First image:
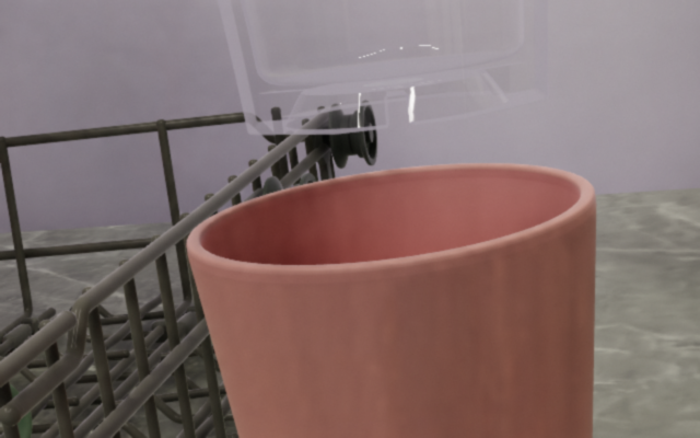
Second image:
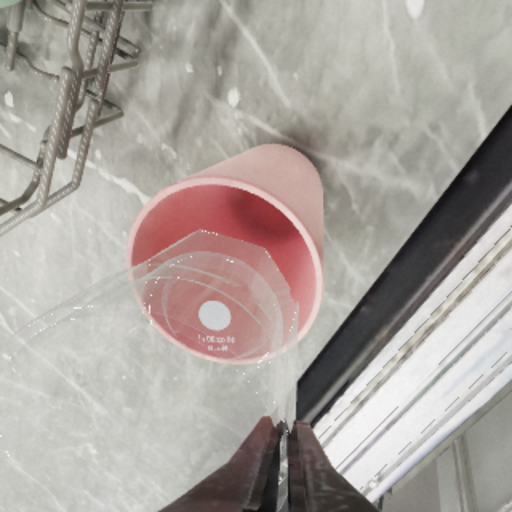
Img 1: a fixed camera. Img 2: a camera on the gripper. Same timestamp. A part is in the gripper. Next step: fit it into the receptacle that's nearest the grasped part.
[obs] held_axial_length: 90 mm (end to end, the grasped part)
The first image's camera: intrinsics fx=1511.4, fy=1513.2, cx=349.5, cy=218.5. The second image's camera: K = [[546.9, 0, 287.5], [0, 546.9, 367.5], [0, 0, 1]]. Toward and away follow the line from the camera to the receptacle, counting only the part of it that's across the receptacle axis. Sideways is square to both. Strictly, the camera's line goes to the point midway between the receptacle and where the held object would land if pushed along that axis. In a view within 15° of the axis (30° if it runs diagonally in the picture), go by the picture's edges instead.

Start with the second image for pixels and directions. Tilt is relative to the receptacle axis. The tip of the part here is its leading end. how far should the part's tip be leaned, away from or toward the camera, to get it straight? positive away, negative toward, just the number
-3.7°
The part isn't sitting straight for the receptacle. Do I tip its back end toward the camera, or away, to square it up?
Away
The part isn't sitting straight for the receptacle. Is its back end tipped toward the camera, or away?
Toward
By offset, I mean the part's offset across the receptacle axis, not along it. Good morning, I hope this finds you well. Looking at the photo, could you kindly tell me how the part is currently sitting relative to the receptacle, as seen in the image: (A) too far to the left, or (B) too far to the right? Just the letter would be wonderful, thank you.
B
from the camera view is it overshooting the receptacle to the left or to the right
to the right
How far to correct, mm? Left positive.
5 mm
